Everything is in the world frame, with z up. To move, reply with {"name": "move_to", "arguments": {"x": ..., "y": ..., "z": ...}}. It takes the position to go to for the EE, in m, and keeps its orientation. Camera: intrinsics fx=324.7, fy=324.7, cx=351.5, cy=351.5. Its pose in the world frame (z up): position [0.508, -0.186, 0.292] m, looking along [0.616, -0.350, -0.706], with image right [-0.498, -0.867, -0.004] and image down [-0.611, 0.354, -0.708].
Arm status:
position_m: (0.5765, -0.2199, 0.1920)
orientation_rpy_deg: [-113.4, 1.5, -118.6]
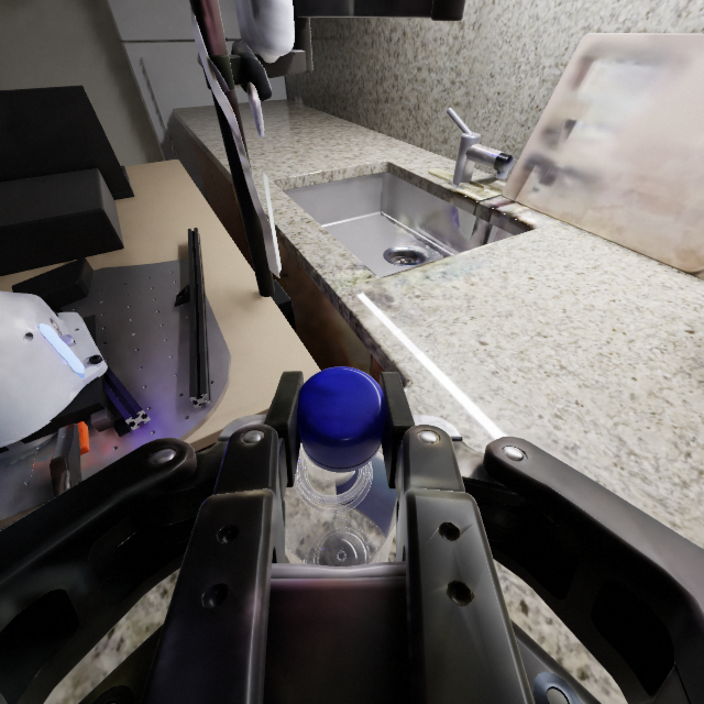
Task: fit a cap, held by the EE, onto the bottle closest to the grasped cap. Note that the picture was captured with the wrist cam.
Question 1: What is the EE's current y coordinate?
-0.2199 m
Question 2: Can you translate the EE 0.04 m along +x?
{"name": "move_to", "arguments": {"x": 0.6165, "y": -0.2199, "z": 0.1920}}
